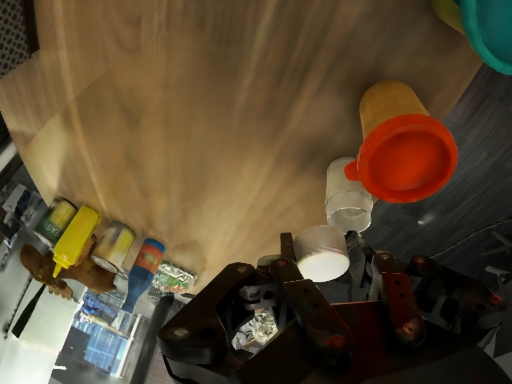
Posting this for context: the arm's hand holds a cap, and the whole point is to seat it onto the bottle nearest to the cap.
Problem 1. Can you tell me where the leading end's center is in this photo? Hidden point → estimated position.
(318, 242)
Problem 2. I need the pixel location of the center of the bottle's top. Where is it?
(349, 221)
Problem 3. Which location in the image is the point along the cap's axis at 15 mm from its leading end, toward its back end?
(322, 262)
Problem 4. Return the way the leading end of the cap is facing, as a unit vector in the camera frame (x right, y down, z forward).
[0.03, -0.65, 0.76]
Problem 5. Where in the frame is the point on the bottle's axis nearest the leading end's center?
(349, 241)
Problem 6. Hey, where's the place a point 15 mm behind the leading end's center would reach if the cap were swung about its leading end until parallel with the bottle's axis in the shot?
(317, 263)
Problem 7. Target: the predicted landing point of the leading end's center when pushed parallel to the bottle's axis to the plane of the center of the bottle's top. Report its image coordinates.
(320, 222)
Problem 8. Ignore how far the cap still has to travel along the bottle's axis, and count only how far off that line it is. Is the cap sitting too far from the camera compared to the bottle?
Yes
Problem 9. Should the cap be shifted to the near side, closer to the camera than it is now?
Yes
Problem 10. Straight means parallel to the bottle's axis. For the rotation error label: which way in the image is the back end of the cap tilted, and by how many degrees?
Right, 12°
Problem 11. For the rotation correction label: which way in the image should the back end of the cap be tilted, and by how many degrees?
Left, 12°
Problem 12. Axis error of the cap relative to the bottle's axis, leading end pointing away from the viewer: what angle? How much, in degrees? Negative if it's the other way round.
6
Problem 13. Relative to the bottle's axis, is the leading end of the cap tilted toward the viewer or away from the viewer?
Away
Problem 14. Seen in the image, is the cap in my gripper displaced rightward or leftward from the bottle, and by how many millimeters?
Leftward, 19.1 mm
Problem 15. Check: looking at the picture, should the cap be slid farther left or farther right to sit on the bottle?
Farther right
